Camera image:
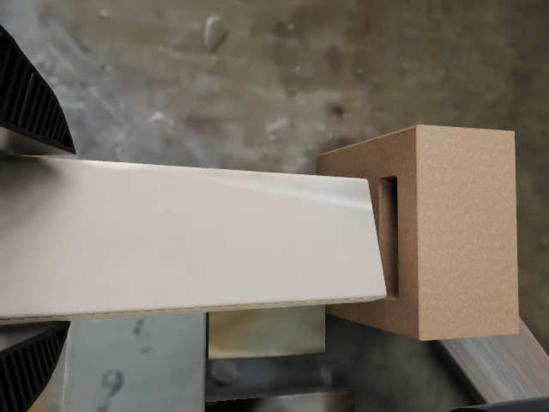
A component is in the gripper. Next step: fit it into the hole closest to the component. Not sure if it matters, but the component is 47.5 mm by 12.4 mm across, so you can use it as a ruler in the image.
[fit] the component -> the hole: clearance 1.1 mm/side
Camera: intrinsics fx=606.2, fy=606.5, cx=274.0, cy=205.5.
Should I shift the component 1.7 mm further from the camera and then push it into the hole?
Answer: Not yet. Swing the component's rear end 11 degrees further from the camera, pivoting on its leading end. Turn it 14 degrees clockwise, as seen from its rear end. Then make that move, and push it straight in.

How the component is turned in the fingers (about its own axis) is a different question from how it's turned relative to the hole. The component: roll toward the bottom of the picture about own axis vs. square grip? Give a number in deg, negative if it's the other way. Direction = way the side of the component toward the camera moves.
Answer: -15
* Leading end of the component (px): (367, 239)
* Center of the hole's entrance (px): (388, 238)
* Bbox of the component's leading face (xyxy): [349, 177, 387, 302]
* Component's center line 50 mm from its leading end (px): (256, 239)
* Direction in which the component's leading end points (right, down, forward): [0.86, 0.03, 0.51]
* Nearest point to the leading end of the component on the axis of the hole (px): (365, 238)
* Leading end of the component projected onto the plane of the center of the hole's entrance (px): (390, 239)
